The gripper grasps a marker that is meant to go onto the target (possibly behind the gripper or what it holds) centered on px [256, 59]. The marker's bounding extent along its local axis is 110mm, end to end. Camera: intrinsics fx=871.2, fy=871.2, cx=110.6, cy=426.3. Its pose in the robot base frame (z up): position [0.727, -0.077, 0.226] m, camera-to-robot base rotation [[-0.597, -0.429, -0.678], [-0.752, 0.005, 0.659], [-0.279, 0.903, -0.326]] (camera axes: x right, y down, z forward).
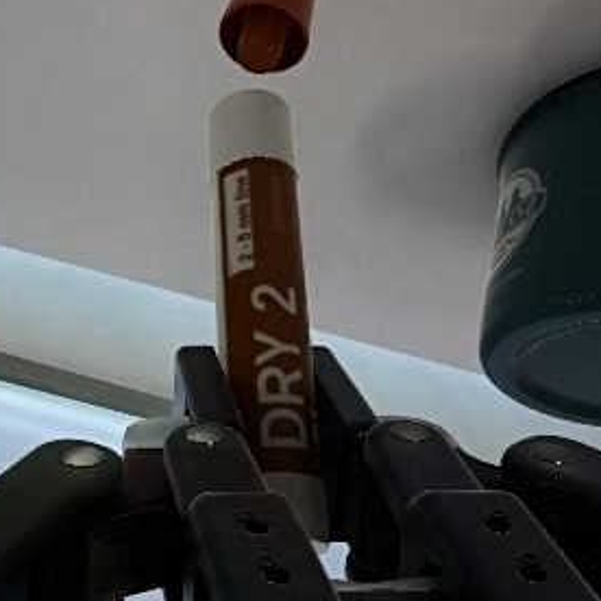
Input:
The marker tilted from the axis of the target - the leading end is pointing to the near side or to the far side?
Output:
far side

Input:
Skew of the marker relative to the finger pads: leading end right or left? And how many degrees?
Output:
1.7° right

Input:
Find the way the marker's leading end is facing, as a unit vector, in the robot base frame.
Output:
[0.14, 0.24, -0.96]

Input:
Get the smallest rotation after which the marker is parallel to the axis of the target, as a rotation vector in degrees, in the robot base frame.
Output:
[-14, 8, 0]

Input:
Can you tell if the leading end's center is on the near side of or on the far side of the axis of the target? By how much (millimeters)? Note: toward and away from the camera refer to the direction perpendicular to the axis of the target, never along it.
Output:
5.1 mm to the far side

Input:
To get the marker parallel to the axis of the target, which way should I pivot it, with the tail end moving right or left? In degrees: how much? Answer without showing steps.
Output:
16.0° left

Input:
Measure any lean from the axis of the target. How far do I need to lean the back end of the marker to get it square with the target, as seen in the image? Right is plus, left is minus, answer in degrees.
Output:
-16.0°

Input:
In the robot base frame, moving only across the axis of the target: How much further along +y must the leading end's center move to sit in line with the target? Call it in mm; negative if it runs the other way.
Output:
-2.1

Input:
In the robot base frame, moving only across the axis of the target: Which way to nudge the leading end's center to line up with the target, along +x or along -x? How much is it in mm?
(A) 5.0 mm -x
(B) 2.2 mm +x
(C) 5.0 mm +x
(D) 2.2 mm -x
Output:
C

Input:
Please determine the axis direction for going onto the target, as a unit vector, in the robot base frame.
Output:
[0.00, 0.00, -1.00]
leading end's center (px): (248, 118)
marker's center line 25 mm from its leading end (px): (255, 220)
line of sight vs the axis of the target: 46.7°
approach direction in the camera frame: [0.28, -0.90, 0.33]
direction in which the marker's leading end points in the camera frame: [0.00, -0.93, 0.38]
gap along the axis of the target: 10.5 mm
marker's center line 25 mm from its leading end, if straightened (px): (219, 218)
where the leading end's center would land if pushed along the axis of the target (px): (259, 79)
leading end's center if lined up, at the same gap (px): (245, 99)
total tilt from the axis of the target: 16.4°
